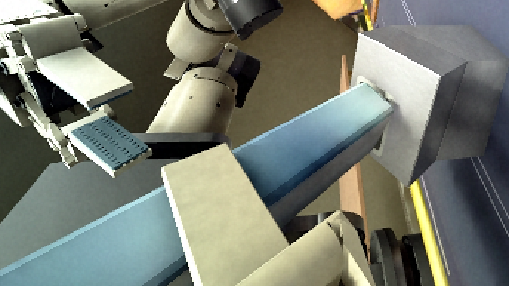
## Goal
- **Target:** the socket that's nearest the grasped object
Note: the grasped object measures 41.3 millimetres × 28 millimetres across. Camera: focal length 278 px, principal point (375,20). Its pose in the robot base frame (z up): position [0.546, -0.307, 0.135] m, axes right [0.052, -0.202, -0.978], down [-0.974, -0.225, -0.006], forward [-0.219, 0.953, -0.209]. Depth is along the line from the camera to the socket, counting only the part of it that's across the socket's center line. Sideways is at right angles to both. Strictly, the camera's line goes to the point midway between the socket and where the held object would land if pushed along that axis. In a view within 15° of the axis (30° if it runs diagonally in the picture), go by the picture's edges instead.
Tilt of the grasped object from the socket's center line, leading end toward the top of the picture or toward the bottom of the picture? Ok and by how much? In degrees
3 degrees up

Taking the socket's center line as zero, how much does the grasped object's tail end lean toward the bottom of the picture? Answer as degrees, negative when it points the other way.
3

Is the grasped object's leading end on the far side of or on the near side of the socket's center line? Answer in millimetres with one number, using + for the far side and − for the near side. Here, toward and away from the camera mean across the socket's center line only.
-6

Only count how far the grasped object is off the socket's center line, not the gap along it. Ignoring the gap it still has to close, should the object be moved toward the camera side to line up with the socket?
No

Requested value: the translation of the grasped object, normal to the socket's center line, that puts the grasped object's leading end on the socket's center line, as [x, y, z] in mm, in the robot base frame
[-4.3, 3.5, 2.6]

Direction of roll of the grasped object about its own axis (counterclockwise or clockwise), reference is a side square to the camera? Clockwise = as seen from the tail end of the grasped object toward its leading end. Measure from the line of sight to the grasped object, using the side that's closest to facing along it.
Counterclockwise

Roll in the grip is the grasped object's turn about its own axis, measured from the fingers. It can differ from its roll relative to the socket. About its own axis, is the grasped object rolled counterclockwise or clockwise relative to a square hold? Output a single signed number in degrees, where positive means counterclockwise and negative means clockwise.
-12

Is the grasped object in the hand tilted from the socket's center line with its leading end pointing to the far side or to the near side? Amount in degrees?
4 degrees to the far side

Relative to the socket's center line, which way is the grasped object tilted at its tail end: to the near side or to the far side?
Near side

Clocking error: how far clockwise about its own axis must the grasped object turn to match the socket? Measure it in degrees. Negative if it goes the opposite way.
-13

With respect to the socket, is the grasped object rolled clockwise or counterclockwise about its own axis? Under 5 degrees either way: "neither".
Clockwise

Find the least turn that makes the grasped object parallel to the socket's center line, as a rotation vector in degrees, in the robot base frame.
[-5, 0, 0]

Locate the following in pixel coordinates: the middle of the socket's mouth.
(369,115)

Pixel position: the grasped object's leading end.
(370,114)

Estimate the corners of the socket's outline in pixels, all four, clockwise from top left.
(359,79), (391,100), (379,152), (350,128)

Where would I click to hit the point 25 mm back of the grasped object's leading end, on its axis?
(344,132)

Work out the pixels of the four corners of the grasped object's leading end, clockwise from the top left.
(366,80), (396,107), (373,148), (347,121)

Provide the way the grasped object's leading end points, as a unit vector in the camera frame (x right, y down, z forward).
[0.59, -0.15, 0.79]

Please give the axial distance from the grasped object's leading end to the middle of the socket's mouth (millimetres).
4

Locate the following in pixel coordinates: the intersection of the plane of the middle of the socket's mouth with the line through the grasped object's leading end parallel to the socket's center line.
(374,112)

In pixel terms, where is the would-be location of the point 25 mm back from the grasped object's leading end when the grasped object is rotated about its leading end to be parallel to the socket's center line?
(342,130)
